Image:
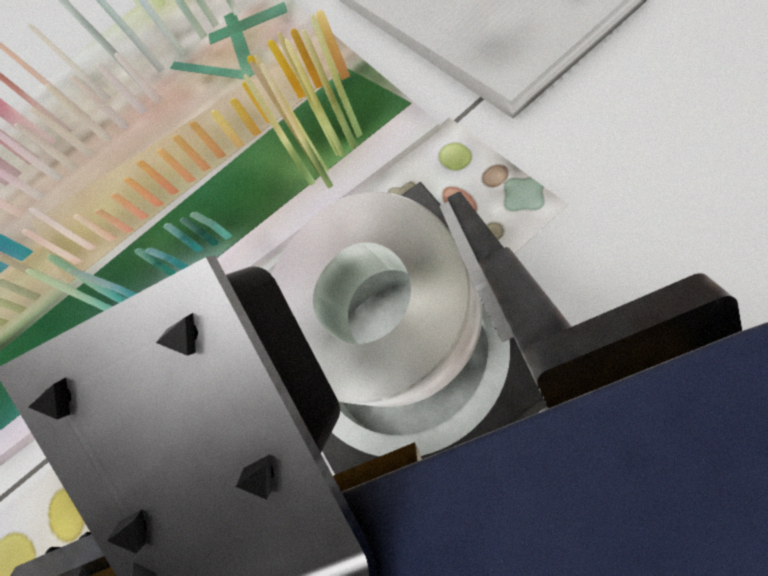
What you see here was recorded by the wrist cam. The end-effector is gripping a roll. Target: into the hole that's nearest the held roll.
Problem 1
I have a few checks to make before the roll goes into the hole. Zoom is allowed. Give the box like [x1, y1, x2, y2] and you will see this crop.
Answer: [270, 190, 610, 530]
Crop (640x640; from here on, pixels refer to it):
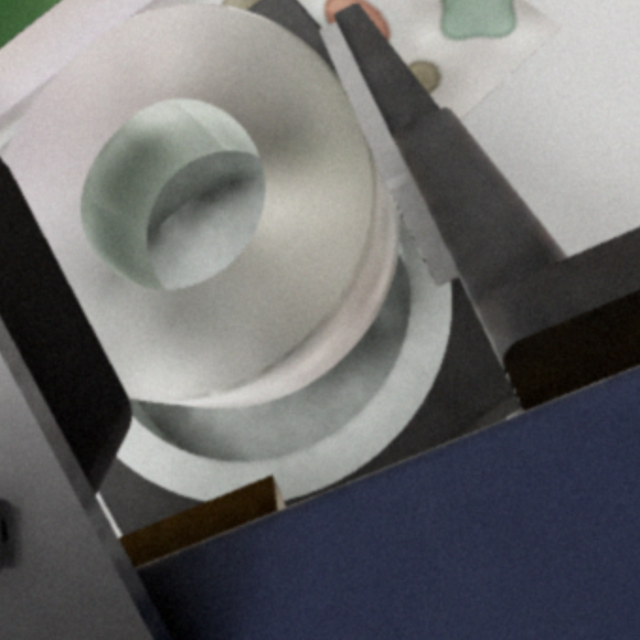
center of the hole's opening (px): (244, 293)
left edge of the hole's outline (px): (90, 304)
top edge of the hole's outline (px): (242, 145)
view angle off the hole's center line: 20°
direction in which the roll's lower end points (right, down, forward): [0.31, 0.25, 0.92]
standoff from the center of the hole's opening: 20 mm
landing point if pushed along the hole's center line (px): (246, 261)
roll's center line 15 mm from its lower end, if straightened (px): (205, 202)

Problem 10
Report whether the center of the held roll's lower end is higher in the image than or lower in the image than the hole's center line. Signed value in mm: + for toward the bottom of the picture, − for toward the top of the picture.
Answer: -7

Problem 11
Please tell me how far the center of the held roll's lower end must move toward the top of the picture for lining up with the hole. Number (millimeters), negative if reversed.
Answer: -7

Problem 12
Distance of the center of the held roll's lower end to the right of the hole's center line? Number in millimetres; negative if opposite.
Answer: 0

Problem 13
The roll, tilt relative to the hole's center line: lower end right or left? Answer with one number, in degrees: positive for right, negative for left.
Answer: 4

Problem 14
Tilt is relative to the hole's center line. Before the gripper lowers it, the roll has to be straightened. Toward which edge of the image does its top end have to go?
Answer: Right

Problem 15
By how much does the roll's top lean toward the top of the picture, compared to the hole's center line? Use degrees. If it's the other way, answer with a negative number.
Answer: -6

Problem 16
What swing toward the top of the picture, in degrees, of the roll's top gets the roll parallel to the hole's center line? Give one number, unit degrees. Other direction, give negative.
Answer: 6
